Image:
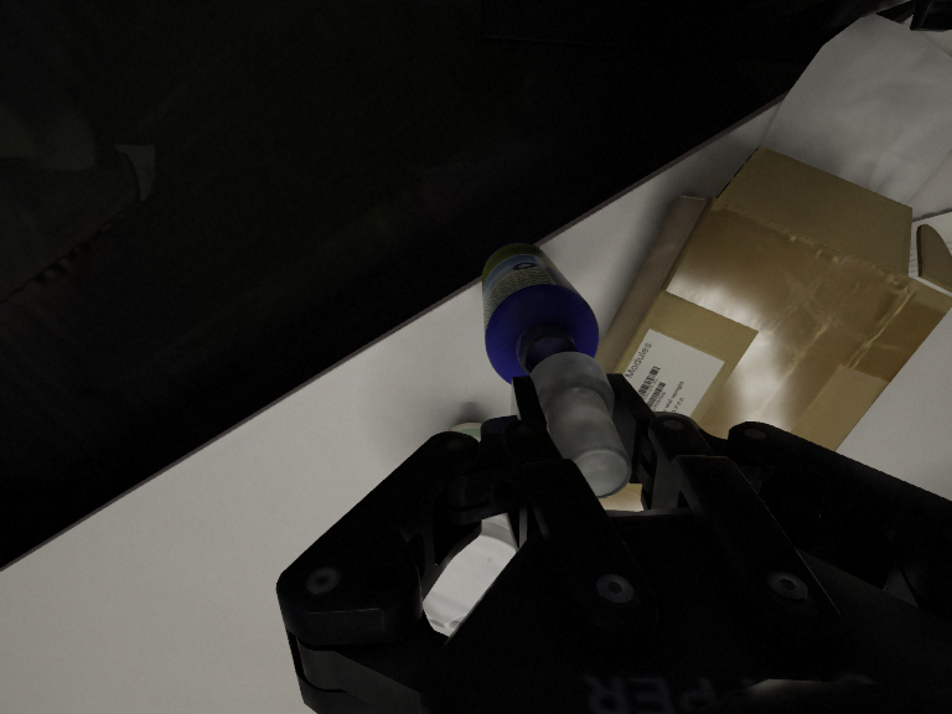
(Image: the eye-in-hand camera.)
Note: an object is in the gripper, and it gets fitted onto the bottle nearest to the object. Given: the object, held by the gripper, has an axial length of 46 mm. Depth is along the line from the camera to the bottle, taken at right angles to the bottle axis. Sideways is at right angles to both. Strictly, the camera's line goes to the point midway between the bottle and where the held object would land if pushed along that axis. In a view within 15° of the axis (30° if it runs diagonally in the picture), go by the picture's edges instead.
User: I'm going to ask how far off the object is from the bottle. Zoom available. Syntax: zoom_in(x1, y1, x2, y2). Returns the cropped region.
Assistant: zoom_in(450, 280, 660, 490)
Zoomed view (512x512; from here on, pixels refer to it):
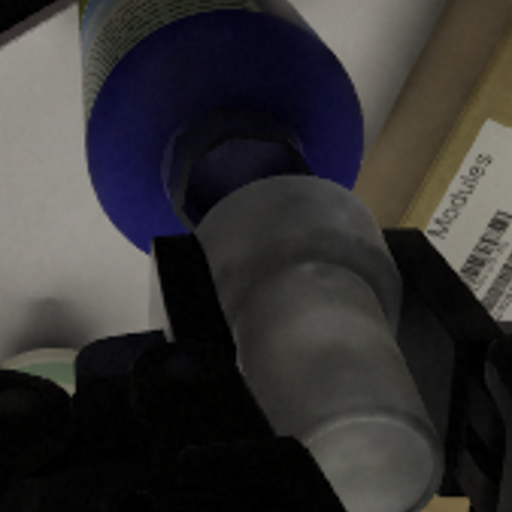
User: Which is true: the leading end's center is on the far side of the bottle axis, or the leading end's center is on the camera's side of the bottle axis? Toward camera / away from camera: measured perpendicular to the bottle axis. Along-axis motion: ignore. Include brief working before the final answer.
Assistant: Leading end at [283, 260], bottle at [244, 195]
Gap along the axis ≈ 21.0 mm
Pushed straight on, it lands at [259, 205]
Its miss has a component of 14.8 px away from the camera
Scale that way ≈ 5.58 px/mm
Offset = 14.8 / 5.58 = 2.7 mm
=> far side
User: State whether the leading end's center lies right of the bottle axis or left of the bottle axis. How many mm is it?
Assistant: right, 1.6 mm
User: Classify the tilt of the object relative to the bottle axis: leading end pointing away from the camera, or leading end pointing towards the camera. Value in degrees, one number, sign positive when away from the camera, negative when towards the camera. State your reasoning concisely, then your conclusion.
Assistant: Leading end at [283, 260]
30 mm back along its center line: [330, 389]
If it were straight, that would be at [329, 365]
The difference has a component of 23.4 px away from the camera
At about 6.94 px/mm, that's 23.4 / 6.94 = 3.4 mm
Its back end leans asin(3.4 / 30) = 7° that way, so its leading end points towards the camera
=> -7
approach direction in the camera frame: [-0.01, -0.37, 0.93]
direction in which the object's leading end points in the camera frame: [-0.02, -0.48, 0.88]
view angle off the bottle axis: 24°
